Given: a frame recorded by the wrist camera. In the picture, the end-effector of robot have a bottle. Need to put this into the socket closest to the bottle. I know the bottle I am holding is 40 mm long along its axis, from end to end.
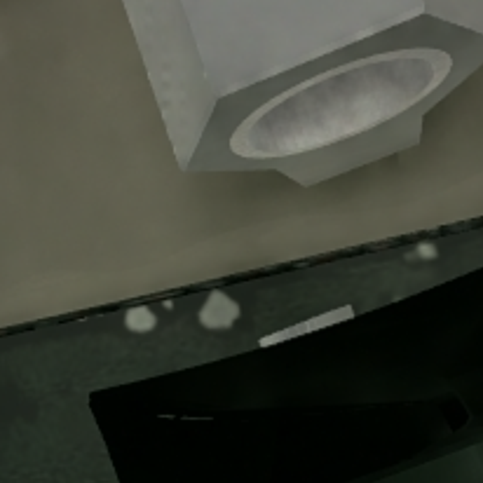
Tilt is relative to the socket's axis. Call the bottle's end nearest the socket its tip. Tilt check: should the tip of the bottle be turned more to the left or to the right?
right

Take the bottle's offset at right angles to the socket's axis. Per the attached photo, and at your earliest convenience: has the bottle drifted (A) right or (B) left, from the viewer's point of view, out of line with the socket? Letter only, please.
B
